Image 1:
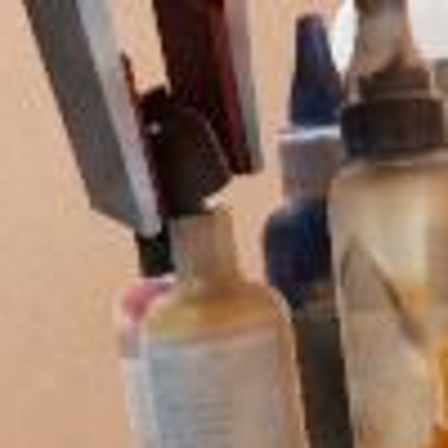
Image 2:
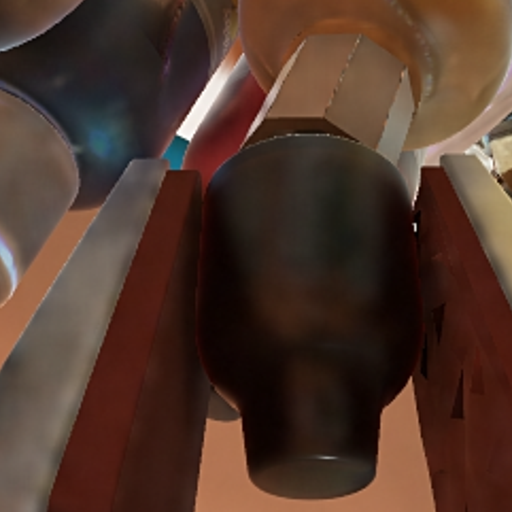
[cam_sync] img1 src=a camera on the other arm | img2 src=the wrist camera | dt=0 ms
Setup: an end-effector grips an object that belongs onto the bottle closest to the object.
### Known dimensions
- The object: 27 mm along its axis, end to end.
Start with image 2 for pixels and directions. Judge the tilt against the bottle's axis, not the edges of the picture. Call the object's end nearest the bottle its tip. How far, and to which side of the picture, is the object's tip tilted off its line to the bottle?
18° to the left

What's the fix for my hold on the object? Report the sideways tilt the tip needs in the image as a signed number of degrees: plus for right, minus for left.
18°

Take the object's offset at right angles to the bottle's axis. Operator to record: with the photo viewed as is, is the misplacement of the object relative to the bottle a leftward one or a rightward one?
Rightward
